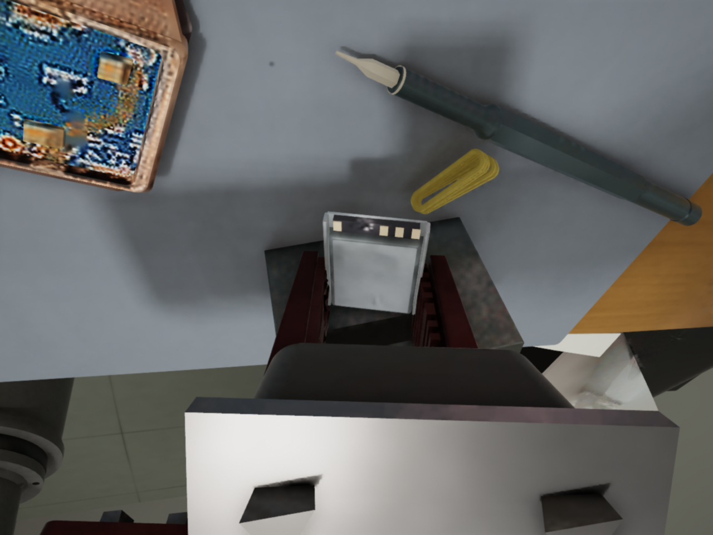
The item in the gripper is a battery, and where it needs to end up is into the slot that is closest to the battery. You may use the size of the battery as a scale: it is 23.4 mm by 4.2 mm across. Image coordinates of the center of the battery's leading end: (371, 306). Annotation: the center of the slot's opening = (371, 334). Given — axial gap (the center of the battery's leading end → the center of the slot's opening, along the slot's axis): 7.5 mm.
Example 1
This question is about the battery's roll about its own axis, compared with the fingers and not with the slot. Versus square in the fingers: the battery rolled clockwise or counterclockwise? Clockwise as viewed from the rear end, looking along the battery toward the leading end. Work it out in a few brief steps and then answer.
Across its leading end, its midline runs from (327, 301) to (415, 311)
Square in the fingers, that would run from (327, 305) to (415, 307)
So it's rolled about 6° clockwise
Final answer: Clockwise
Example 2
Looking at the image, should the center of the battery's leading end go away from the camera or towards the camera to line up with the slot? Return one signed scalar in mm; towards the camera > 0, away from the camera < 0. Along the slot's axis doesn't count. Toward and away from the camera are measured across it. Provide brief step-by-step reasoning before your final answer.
Leading end at (371, 306), slot at (371, 334)
Gap along the axis ≈ 7.5 mm
Pushed straight in, it lands at (371, 323)
Its miss has a component of 11.6 px away from the camera
Scale that way ≈ 3.07 px/mm
Offset = 11.6 / 3.07 = 3.8 mm
Final answer: 3.8
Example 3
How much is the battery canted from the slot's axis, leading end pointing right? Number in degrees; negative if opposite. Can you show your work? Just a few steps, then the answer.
Leading end at (371, 306)
30 mm back along its center line: (376, 225)
If it were straight, that would be at (371, 225)
The difference has a component of 4.2 px right
At about 4.57 px/mm, that's 4.2 / 4.57 = 0.9 mm
Its rear end leans asin(0.9 / 30) = 2° that way, so its leading end points left
Final answer: -2
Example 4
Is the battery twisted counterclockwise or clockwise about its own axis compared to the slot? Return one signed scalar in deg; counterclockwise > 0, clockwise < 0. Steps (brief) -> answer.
Across its leading end, its midline runs from (327, 301) to (415, 311)
Matched to the slot, that would run from (327, 314) to (414, 299)
So it's rolled about 20° clockwise
Final answer: -20
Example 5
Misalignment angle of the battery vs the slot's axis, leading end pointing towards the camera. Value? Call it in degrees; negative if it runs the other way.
0
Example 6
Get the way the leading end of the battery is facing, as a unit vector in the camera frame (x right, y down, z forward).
[-0.01, 0.65, 0.76]
